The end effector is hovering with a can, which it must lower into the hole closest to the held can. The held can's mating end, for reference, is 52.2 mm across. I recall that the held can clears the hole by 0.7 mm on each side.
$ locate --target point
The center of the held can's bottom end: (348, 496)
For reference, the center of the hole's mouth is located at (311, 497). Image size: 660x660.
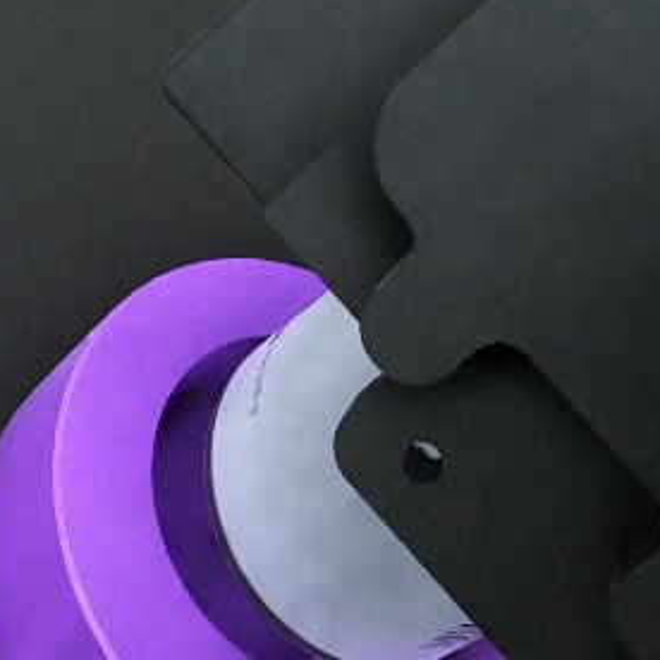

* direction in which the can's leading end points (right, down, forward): [-0.61, 0.57, 0.55]
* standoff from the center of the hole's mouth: 3.0 mm
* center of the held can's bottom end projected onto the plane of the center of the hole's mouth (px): (337, 504)
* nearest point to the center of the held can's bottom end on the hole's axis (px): (322, 489)
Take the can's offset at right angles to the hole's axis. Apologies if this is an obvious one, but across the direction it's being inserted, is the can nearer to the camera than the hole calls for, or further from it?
further
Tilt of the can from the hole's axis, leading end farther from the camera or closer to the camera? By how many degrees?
1 deg closer
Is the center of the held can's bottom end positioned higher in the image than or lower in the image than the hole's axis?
lower
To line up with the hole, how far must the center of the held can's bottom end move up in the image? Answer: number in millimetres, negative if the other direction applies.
3.1
